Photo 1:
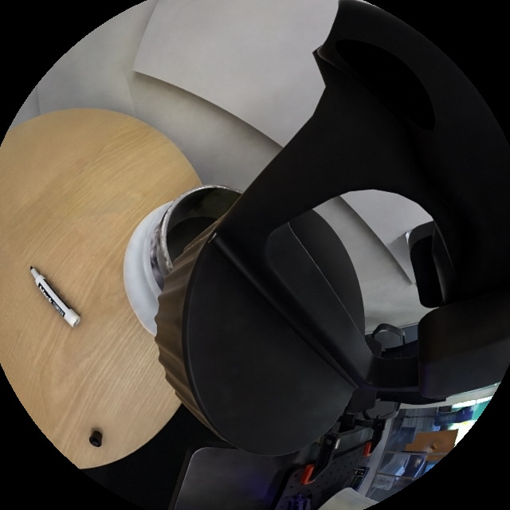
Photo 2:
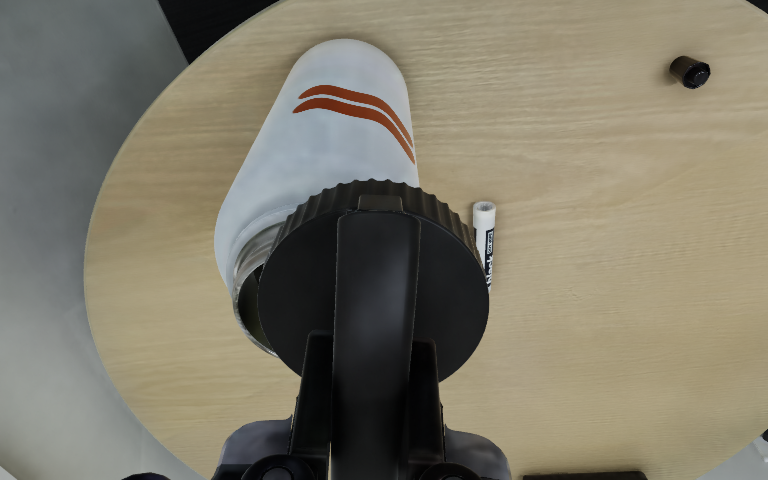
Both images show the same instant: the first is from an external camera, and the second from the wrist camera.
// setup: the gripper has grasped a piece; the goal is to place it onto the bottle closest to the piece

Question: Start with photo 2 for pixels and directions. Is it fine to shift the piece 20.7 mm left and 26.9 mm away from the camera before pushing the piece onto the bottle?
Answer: No. Swing the piece's tail end 7.7° away from the camera, pivoting on its leading end. Then make that move, and push it straight on.
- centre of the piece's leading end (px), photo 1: (266, 325)
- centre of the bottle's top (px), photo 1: (234, 240)
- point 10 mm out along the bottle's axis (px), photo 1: (247, 228)
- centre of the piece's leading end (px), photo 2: (374, 277)
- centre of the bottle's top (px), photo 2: (311, 312)
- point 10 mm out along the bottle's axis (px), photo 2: (307, 332)
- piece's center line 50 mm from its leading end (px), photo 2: (369, 383)
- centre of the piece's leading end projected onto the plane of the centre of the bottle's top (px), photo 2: (375, 260)
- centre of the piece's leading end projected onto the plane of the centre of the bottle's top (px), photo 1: (251, 327)
